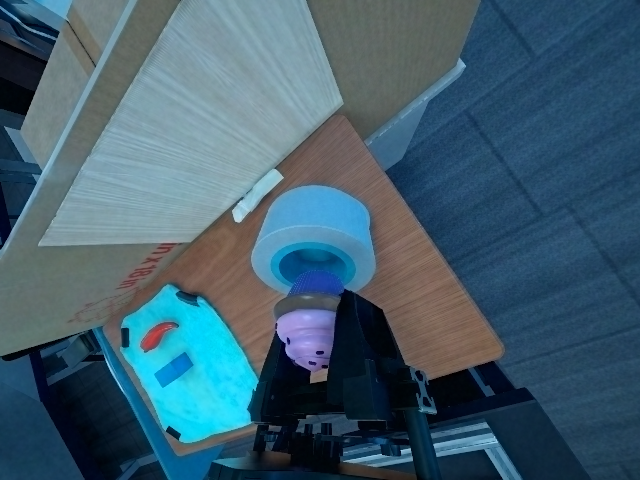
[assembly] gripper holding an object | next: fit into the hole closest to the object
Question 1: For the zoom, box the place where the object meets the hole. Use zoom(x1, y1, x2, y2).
zoom(220, 160, 490, 430)
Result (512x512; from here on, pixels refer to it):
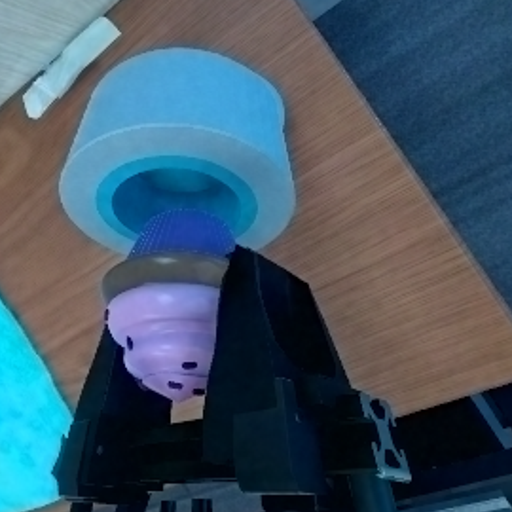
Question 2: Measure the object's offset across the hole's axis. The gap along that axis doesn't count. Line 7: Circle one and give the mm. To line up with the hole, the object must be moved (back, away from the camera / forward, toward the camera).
Back, away from the camera, 10.6 mm
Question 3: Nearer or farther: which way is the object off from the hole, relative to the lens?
Nearer
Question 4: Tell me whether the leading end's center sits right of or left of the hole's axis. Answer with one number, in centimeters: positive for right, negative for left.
0.48
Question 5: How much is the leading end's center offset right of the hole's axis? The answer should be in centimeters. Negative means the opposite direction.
0.48
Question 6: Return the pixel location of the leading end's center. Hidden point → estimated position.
(187, 232)
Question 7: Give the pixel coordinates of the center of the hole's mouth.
(176, 211)
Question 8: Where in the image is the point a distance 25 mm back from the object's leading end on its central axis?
(184, 302)
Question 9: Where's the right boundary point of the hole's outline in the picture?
(241, 215)
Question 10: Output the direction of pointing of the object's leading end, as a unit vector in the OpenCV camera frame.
[0.04, -0.70, 0.71]
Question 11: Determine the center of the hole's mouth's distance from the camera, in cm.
14.9 cm
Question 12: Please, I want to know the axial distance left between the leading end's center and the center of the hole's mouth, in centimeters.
1.61
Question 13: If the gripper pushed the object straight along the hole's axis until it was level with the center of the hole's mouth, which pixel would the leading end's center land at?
(189, 196)
